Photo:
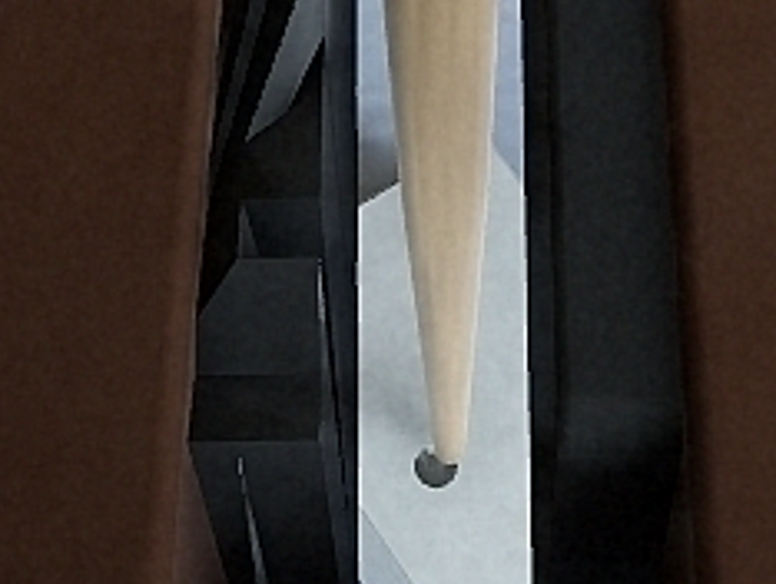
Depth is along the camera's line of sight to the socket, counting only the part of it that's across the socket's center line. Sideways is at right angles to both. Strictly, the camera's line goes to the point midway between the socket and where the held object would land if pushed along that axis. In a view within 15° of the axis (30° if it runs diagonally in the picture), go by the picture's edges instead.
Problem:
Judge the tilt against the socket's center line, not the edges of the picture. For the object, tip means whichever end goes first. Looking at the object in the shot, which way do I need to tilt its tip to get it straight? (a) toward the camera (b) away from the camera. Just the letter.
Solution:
a
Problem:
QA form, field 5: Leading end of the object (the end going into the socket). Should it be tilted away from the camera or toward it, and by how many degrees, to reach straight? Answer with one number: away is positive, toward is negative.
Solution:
-8°
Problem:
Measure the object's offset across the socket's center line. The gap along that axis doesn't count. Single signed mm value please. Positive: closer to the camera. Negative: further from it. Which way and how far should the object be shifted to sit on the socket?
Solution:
2.1
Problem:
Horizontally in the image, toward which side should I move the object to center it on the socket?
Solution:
The left.
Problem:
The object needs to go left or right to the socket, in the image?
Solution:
Left
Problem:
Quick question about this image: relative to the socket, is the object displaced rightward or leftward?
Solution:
It's displaced rightward.
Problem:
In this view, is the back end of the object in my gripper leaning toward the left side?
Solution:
Yes
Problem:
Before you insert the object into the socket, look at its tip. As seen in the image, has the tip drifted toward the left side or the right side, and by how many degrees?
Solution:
The right side, 3 degrees
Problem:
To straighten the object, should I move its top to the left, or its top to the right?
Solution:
Top to the right
